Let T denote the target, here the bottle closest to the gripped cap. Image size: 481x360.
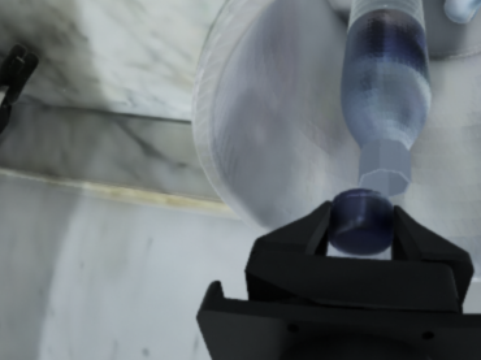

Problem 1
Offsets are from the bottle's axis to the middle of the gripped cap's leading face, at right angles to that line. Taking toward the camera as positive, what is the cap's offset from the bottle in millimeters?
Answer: -7.1 mm
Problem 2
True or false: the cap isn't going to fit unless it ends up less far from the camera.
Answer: True
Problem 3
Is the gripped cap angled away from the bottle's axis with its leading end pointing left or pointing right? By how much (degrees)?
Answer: 0.4 degrees right
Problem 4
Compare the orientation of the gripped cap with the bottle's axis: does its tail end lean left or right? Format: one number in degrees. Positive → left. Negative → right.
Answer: 0.4
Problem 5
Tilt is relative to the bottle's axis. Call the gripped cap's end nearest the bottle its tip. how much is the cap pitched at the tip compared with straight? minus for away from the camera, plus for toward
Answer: -5.8°
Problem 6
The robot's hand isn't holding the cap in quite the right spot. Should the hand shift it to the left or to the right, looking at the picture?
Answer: It should shift it to the right.
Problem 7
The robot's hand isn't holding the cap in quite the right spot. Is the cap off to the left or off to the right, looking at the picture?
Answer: It's off to the left.
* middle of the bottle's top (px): (384, 184)
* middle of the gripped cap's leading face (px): (362, 205)
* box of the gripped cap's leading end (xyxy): [331, 186, 392, 222]
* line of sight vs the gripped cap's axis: 53.9 degrees
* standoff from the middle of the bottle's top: 9.4 mm
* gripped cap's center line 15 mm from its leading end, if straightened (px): (361, 229)
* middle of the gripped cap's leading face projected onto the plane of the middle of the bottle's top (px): (362, 190)
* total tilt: 5.8 degrees
